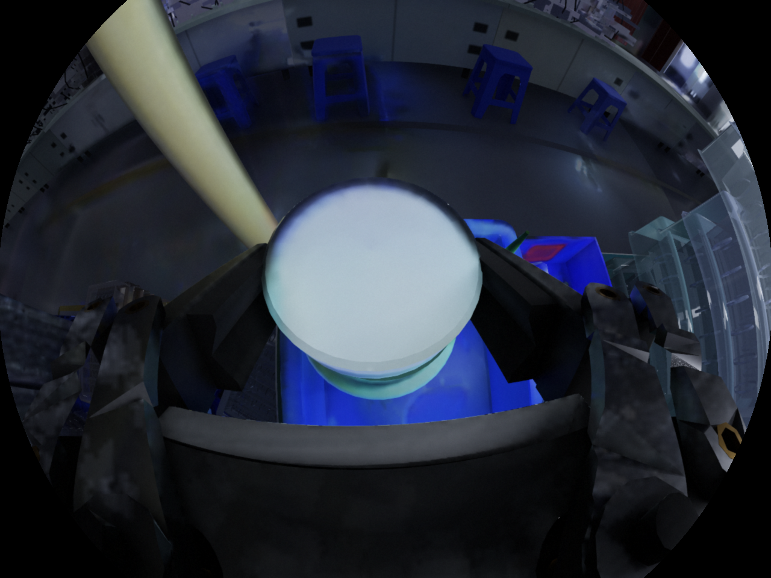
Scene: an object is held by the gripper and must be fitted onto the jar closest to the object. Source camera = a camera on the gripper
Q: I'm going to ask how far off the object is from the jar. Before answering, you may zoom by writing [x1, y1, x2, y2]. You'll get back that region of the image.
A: [200, 110, 530, 440]
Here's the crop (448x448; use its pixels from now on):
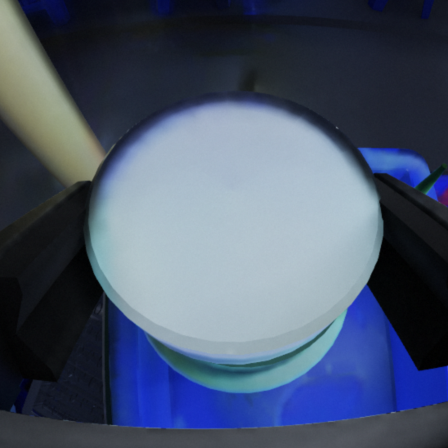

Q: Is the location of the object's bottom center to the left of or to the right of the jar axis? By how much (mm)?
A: Left, 3 mm
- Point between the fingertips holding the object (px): [232, 204]
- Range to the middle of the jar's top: 9.7 cm
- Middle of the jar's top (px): [244, 252]

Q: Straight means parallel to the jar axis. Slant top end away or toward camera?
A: toward

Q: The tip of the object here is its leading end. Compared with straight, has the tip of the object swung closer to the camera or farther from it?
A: closer
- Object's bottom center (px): [233, 232]
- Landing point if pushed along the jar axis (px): [234, 239]
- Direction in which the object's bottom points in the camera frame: [-0.03, 0.42, 0.91]

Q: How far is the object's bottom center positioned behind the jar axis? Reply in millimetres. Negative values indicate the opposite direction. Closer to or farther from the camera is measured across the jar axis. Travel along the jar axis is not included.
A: +4

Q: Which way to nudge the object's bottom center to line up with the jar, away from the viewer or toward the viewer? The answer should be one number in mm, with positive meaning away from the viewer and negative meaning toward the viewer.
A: -4
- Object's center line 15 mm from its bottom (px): [232, 202]
